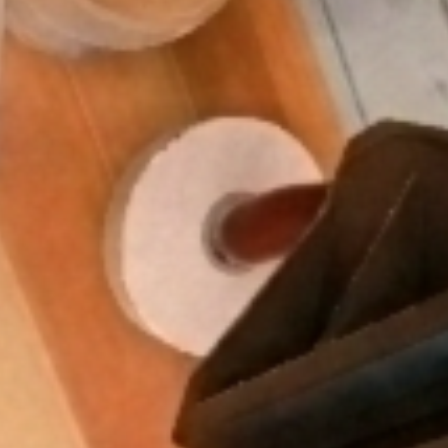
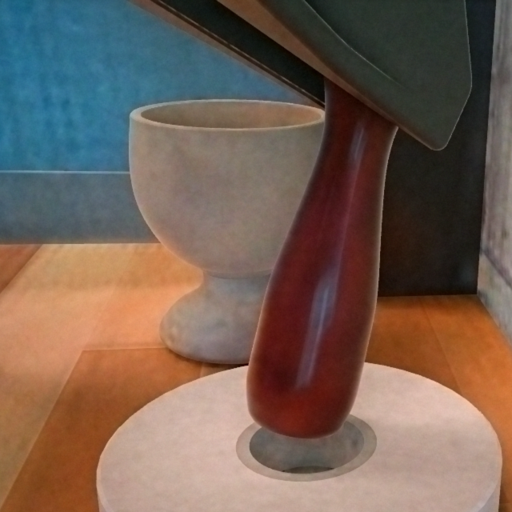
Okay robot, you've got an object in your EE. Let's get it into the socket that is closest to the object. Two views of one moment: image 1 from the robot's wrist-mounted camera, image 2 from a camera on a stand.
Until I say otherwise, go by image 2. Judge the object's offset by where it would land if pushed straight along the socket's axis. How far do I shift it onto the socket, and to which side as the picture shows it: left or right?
2.1 mm to the right
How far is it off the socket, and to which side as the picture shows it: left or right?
2.1 mm to the left
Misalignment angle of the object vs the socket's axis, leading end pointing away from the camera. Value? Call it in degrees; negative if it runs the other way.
-9
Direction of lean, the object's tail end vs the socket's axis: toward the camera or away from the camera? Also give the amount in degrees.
away, 9 deg
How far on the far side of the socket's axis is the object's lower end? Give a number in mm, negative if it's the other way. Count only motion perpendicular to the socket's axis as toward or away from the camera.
0.4
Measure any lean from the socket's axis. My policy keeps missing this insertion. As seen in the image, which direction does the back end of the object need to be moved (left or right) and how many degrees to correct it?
Left, 13 degrees
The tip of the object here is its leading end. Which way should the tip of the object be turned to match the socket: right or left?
Right
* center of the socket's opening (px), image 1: (239, 232)
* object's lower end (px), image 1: (239, 235)
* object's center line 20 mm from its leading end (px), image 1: (284, 221)
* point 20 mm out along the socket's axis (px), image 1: (275, 237)
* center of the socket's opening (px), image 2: (307, 441)
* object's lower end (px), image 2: (294, 421)
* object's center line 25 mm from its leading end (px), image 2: (326, 279)
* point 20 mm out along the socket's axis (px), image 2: (305, 334)
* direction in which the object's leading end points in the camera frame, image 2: [-0.24, 0.96, 0.15]
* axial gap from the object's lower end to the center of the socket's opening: 3.9 mm
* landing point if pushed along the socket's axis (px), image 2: (294, 441)
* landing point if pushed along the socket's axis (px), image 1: (232, 234)
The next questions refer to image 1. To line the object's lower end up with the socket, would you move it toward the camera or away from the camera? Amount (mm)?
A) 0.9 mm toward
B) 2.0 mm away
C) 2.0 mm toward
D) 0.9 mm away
B
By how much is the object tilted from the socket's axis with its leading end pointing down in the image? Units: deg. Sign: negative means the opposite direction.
15
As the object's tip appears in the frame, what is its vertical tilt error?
Tip tilted down
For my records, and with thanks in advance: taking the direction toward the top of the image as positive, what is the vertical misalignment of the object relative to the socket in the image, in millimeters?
-0.8 mm
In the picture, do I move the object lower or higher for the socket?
Move it higher in the picture.
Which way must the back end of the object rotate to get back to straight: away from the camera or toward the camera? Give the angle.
Toward the camera, 6°
